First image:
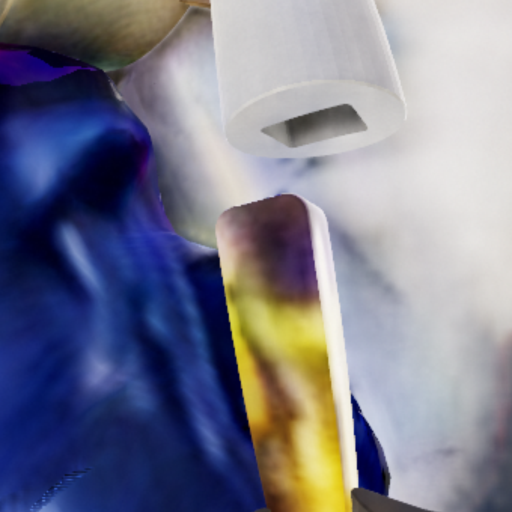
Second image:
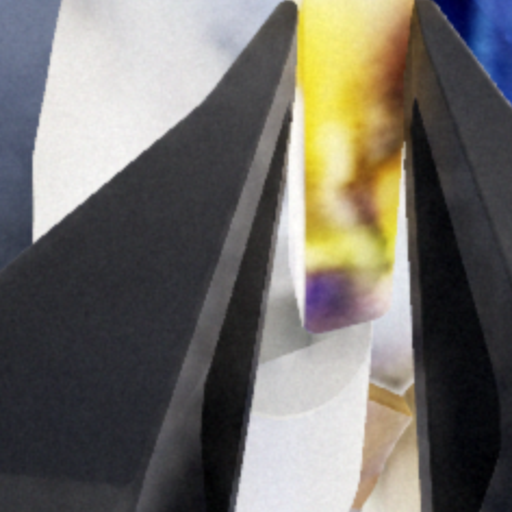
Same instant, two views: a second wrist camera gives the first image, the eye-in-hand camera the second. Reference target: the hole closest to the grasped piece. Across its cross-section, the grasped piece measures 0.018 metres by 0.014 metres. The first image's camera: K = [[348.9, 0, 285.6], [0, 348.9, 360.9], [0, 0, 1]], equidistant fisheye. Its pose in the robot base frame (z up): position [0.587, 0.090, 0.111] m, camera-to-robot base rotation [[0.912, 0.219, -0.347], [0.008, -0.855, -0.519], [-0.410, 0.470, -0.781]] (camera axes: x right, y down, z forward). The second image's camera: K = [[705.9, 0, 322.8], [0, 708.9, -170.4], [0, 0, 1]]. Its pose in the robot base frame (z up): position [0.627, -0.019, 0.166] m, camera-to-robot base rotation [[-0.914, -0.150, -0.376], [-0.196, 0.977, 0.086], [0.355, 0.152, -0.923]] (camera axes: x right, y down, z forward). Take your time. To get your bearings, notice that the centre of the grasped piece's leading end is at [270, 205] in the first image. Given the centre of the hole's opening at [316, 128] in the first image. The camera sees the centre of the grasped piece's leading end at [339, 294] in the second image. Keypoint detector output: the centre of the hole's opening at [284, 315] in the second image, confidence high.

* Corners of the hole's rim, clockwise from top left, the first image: [257, 129], [349, 102], [369, 129], [291, 148]
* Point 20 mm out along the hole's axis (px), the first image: [330, 213]
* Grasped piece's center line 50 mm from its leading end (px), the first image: [307, 451]
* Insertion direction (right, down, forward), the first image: [-0.13, -0.96, -0.23]
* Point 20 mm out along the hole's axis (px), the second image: [285, 251]
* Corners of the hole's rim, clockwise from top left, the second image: [231, 296], [313, 268], [339, 334], [250, 368]
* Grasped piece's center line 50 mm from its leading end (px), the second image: [344, 105]
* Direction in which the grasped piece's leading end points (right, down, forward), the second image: [-0.01, 0.92, 0.40]
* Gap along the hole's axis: 18 mm
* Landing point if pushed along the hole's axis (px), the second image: [335, 352]
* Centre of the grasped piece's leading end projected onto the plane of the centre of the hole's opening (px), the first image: [258, 122]

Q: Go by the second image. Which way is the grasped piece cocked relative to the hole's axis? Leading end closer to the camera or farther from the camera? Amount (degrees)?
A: Farther, 1.2 degrees

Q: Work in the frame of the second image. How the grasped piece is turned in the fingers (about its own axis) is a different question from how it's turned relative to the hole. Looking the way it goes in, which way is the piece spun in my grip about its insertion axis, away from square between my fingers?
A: Counterclockwise

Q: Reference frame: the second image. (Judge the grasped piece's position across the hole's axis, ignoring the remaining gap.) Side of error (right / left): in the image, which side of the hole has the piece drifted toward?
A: Right

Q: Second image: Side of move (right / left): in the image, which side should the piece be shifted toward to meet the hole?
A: Left

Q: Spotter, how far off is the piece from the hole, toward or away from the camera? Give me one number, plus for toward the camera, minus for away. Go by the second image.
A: +7 mm

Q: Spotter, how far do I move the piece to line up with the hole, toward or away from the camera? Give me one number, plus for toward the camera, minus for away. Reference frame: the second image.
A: -7 mm

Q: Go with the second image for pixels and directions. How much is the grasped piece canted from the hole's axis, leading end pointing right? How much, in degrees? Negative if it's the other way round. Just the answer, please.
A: +1.2

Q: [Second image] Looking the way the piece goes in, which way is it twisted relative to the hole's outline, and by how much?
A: Clockwise, 6.9°

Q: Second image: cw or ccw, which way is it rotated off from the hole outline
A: cw

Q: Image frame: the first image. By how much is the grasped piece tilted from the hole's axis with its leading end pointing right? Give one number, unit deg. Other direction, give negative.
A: -1.2

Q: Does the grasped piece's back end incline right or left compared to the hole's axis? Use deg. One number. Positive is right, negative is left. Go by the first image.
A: +1.2

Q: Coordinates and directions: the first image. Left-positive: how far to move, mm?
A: -12 mm

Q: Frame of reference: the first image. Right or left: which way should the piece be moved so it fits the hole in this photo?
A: right
